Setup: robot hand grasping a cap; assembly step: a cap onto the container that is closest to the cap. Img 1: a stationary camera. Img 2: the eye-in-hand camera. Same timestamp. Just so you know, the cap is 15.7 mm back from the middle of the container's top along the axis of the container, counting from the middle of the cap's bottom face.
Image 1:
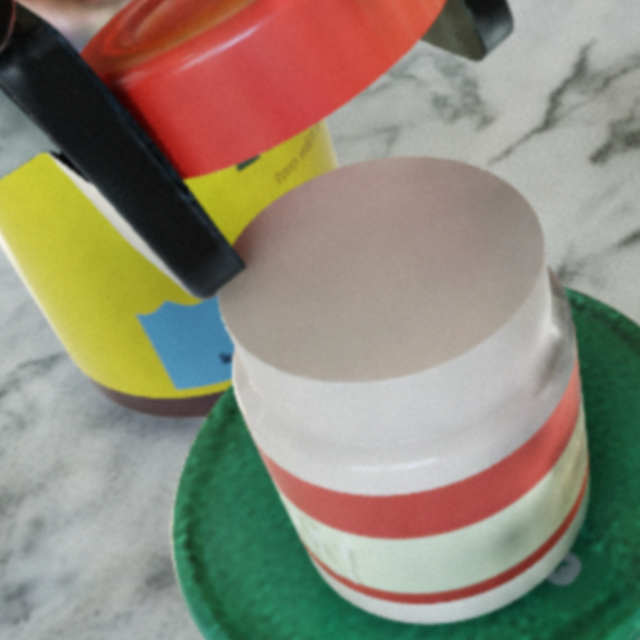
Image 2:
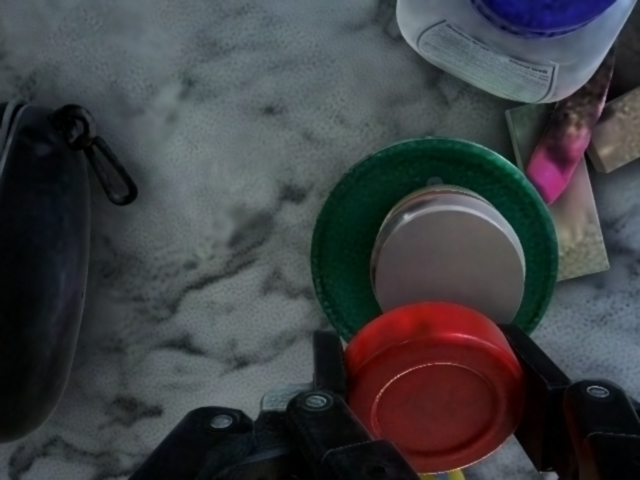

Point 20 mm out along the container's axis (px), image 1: (344, 120)
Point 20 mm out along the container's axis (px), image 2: (452, 302)
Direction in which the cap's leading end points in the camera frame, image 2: [-0.04, -0.49, 0.87]
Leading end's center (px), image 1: (295, 66)
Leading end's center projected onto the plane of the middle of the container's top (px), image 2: (423, 352)
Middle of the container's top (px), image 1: (381, 256)
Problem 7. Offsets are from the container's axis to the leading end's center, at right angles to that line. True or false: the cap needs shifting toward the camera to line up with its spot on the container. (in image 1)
True
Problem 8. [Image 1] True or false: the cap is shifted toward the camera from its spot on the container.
False
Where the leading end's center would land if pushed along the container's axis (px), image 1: (325, 167)
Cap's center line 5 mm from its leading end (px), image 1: (270, 31)
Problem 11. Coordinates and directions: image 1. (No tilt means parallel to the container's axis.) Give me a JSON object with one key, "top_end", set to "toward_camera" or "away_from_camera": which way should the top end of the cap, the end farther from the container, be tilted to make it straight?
{"top_end": "toward_camera"}
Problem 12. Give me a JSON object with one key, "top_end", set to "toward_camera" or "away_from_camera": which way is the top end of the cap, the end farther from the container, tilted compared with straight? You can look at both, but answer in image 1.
{"top_end": "away_from_camera"}
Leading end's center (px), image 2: (424, 373)
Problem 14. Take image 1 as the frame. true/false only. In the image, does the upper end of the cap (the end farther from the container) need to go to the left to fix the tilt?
false
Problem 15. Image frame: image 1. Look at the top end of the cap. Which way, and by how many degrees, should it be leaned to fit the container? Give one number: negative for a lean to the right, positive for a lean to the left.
-18°
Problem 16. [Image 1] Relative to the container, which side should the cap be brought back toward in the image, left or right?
Right
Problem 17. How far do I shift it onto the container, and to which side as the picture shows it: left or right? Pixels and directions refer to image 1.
3.7 mm to the right
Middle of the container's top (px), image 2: (448, 282)
